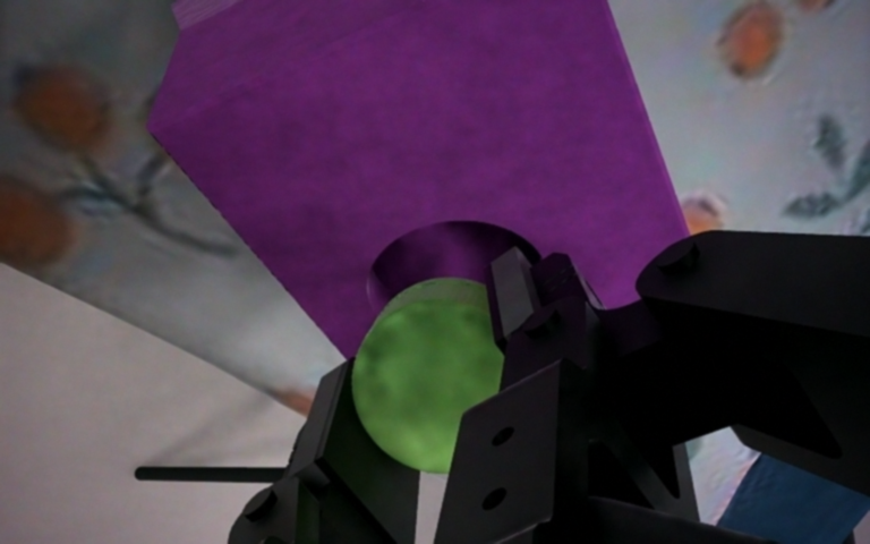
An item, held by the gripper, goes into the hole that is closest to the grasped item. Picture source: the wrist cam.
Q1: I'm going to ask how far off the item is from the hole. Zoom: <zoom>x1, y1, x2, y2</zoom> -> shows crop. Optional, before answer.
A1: <zoom>250, 60, 670, 480</zoom>
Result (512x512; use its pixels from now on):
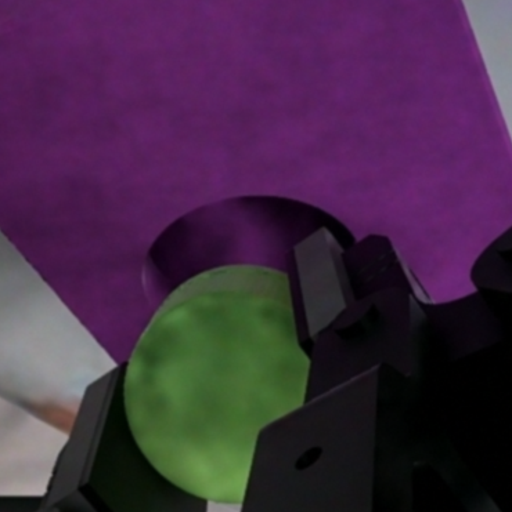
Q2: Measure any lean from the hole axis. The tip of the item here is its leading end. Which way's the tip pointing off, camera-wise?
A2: Away from the camera.
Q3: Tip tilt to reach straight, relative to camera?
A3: 34.1° toward the camera.
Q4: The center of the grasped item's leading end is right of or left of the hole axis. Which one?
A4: left
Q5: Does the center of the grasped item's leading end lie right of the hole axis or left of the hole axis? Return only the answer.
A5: left
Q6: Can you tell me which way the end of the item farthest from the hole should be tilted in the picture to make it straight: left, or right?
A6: Right
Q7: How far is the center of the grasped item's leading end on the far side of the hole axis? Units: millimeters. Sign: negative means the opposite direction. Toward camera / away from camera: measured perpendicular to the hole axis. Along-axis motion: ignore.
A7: 4.4
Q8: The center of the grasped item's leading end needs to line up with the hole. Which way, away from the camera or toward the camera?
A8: toward
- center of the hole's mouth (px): [253, 278]
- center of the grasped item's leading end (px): [245, 365]
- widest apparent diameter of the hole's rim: 222 px
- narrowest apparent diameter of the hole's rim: 154 px
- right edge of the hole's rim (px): [364, 272]
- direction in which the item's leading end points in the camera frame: [0.11, -0.19, 0.98]
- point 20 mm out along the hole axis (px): [260, 381]
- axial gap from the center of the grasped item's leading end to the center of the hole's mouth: 13.3 mm
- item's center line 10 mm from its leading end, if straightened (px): [248, 420]
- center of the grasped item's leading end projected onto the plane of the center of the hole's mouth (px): [241, 299]
